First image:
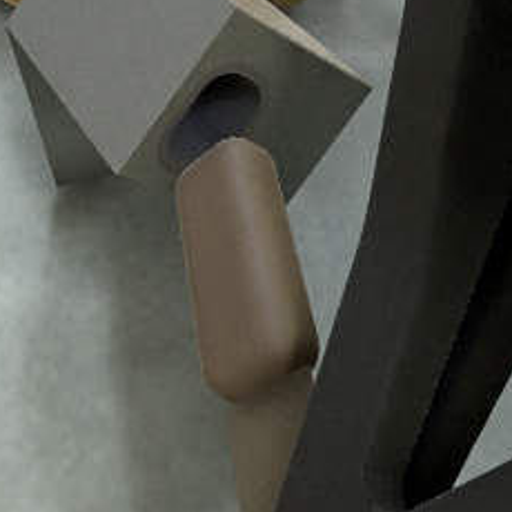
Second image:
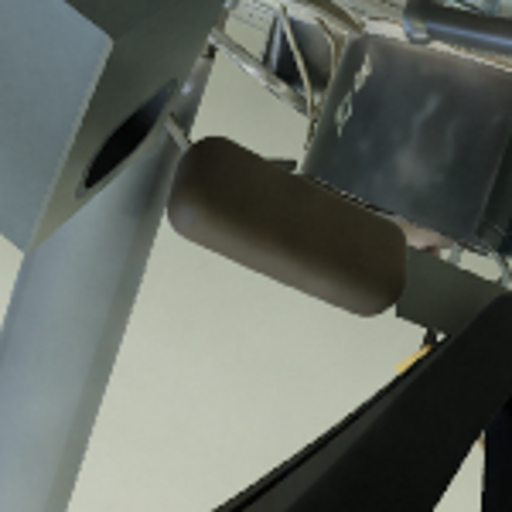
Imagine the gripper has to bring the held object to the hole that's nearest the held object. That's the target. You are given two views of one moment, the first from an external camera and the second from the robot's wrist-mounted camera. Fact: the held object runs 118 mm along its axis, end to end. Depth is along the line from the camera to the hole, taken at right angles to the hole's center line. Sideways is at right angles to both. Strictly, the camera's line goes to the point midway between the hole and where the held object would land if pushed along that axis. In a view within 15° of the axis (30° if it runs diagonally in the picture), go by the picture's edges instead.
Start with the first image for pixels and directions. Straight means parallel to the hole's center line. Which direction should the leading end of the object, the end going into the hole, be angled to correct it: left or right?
left
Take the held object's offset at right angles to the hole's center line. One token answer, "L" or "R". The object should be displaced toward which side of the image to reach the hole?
R
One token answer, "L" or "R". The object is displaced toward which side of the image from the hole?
L
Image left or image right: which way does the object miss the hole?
Image left
